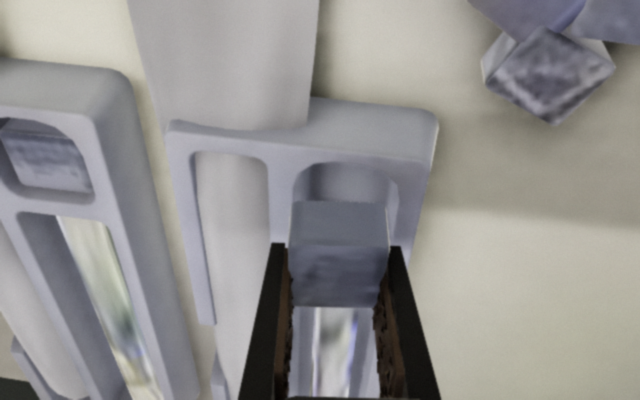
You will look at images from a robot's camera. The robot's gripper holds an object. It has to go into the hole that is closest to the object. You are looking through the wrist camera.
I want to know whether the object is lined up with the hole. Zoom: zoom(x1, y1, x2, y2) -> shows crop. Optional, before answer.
zoom(140, 0, 490, 350)
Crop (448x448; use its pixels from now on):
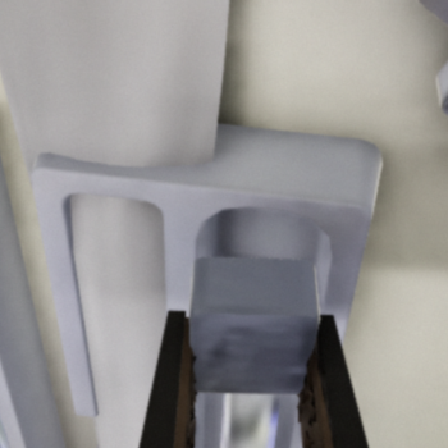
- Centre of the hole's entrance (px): (261, 269)
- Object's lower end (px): (250, 297)
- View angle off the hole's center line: 44°
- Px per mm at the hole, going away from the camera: 2.6
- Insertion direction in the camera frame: [0.14, -0.67, 0.73]
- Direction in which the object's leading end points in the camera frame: [0.01, -0.74, 0.67]
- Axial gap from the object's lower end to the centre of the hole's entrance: 28 mm
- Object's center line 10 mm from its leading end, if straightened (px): (245, 329)
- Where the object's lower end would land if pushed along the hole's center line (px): (262, 224)

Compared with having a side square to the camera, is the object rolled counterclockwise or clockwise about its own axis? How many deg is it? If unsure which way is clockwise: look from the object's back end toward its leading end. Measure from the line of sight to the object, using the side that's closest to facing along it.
4° clockwise

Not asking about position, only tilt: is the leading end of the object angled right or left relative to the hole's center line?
Left

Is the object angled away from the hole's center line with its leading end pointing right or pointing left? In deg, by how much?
8° left

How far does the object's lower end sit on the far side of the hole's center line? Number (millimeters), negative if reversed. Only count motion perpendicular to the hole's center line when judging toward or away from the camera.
-17

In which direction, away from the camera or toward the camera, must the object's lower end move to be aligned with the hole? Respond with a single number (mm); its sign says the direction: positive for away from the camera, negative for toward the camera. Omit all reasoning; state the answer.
+17

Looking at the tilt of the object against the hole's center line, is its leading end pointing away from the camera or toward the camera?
Toward

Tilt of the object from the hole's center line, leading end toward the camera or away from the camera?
Toward
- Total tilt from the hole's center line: 9°
